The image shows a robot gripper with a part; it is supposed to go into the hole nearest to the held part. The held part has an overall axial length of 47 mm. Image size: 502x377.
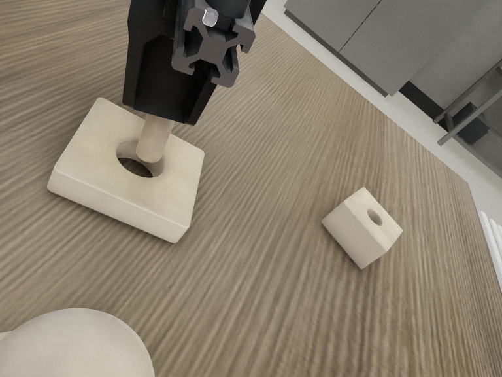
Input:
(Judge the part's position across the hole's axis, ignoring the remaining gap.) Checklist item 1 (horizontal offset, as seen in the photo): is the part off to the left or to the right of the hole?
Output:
Right
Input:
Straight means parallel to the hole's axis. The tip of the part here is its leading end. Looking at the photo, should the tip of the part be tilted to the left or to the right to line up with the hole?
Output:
To the left.
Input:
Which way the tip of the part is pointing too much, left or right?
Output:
It points too much to the right.
